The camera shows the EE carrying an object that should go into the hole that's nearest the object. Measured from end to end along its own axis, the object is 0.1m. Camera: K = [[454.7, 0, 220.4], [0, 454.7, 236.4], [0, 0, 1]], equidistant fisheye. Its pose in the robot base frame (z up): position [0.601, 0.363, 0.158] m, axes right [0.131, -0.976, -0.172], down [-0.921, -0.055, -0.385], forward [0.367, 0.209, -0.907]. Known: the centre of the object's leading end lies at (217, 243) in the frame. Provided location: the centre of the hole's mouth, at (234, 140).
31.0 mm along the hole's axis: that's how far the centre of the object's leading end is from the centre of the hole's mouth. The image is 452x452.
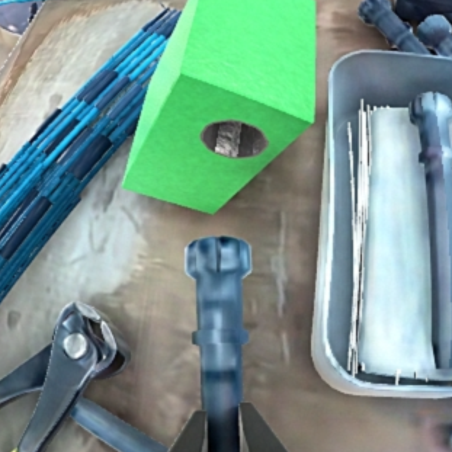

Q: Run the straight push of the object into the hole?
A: No. Tilt the object's tail end 9° to the left and 5° nearer to the camera, pivoting on its leading end. Shift the object 0.4 cm nearer to the camera. Then guide it straight in.

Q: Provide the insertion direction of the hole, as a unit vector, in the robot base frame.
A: [1.00, 0.00, 0.00]

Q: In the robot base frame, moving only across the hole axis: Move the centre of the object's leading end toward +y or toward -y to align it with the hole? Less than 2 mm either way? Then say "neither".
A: neither

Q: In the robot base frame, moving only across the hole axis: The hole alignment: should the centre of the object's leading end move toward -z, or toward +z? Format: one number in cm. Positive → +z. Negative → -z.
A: 0.4

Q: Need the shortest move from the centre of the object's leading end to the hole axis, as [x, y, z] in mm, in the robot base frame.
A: [0.0, -1.3, 3.8]

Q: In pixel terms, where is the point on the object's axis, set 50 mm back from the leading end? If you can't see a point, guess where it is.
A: (223, 430)

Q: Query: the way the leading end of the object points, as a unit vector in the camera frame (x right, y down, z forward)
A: [-0.03, -0.96, 0.28]

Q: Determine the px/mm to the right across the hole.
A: 3.4

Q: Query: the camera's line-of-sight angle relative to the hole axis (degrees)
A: 56°

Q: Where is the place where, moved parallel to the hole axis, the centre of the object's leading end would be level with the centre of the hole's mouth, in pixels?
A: (231, 147)
